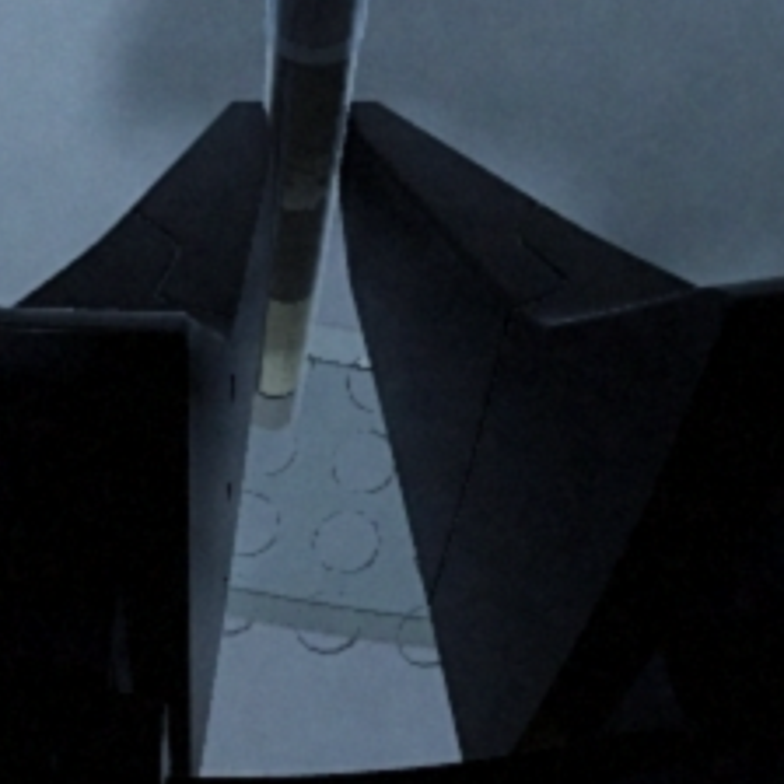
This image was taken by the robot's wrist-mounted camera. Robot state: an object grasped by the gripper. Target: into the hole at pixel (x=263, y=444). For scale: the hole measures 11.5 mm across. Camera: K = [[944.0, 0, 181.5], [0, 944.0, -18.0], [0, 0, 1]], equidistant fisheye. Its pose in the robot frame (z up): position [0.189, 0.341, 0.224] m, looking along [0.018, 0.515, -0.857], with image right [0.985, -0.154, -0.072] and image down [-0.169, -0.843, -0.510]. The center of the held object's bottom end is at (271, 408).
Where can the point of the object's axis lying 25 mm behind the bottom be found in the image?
(280, 336)
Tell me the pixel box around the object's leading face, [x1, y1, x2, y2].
[243, 385, 298, 432]
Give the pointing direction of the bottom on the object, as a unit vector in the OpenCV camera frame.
[0.02, 0.79, 0.61]
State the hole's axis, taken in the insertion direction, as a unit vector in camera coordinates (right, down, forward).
[0.07, 0.51, 0.86]
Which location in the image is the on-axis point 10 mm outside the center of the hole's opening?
(264, 441)
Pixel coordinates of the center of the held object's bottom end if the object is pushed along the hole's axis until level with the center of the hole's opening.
(270, 413)
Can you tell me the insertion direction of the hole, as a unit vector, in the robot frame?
[0.00, 0.00, -1.00]
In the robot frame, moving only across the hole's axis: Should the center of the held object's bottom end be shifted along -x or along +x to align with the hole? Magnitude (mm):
2 mm -x
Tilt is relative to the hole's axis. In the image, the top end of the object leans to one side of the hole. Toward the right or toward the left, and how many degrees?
Toward the right, 3°
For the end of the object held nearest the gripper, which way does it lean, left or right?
right
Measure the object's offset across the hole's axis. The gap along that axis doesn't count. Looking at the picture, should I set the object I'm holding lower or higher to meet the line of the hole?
lower
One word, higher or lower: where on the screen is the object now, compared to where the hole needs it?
higher
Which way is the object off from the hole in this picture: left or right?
right
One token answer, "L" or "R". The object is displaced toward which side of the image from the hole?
R
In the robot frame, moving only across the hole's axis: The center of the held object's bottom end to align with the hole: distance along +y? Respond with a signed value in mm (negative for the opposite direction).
-5
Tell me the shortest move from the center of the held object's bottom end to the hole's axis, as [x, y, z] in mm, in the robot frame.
[-2.2, -5.5, 0.0]
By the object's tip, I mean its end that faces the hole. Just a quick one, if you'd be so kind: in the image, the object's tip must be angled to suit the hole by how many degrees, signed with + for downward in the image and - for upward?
-22°
